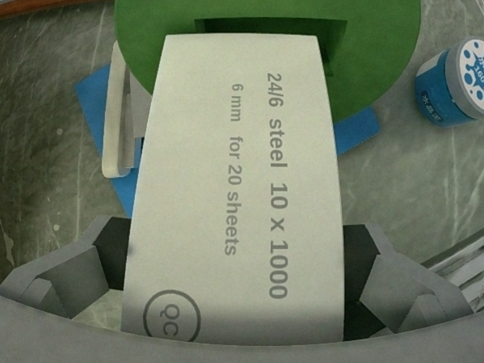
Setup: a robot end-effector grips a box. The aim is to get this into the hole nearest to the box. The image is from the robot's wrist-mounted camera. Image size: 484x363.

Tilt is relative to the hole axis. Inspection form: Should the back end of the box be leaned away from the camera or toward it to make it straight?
The back end should be leaned 6° toward the camera.

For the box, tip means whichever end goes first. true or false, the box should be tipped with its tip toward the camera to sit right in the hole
false

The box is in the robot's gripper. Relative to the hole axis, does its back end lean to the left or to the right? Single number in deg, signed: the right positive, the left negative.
0

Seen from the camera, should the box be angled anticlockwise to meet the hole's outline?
Yes

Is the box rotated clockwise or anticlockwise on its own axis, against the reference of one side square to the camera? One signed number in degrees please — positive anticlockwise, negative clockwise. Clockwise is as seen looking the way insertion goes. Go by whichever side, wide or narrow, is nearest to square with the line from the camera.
+1

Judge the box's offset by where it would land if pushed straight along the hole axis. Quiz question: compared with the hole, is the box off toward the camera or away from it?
Away from it

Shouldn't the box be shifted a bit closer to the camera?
Yes

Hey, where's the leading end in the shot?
[241, 59]

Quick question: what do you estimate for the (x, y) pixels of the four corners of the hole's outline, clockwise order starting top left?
[193, 19], [347, 20], [333, 76], [204, 76]

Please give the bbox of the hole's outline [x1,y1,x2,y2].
[193, 19, 347, 76]

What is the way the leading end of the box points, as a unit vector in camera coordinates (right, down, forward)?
[0.06, -0.90, 0.44]

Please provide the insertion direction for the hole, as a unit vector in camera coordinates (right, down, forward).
[0.07, -0.84, 0.53]

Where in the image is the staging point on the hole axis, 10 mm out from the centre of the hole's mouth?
[272, 64]

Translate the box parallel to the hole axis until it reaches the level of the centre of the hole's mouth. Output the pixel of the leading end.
[241, 55]

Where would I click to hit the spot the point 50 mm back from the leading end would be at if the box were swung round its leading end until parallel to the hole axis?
[238, 165]
